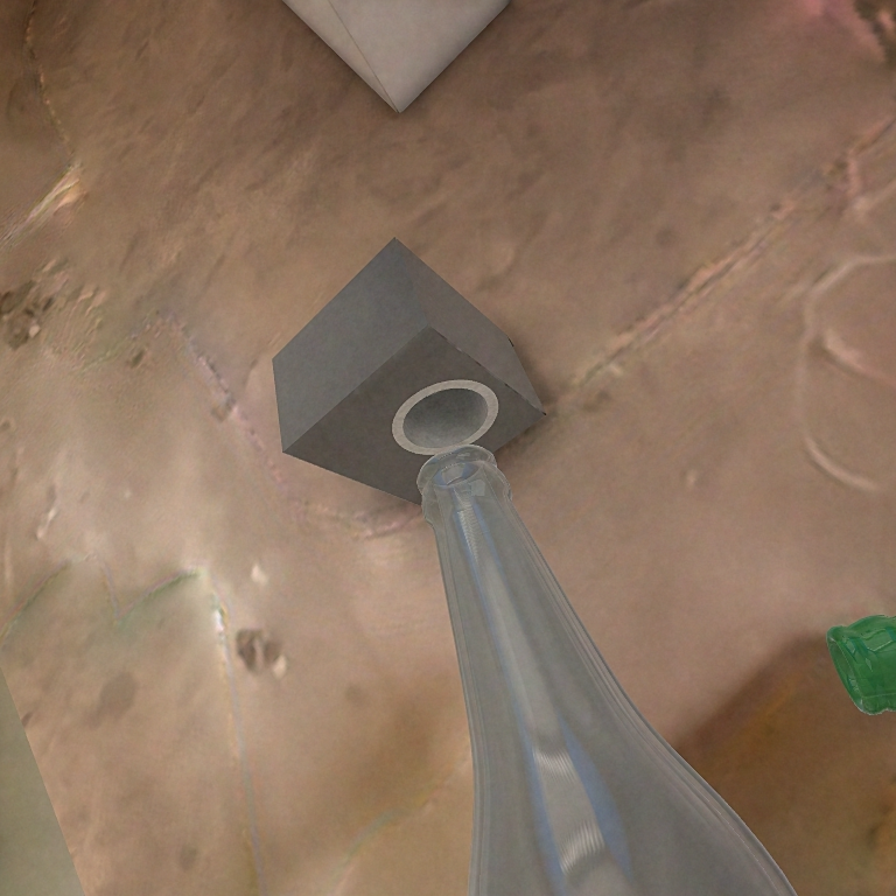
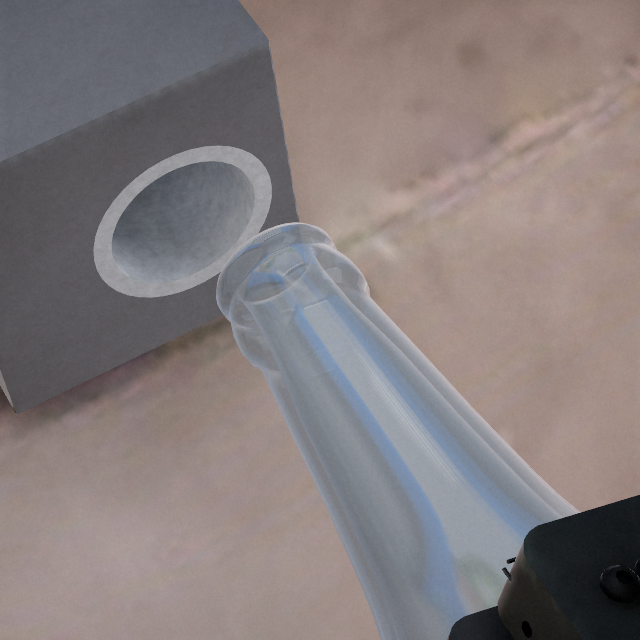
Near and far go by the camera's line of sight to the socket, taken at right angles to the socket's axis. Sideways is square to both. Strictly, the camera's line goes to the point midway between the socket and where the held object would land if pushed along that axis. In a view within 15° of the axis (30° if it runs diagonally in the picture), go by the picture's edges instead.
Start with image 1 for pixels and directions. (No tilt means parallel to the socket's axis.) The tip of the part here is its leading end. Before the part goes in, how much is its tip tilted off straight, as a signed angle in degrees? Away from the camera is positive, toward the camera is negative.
-3°
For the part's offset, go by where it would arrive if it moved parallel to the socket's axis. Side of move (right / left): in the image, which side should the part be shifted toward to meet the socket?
Right
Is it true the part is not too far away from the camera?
Yes
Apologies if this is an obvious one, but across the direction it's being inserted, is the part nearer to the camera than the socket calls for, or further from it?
nearer
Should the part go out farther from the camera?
Yes
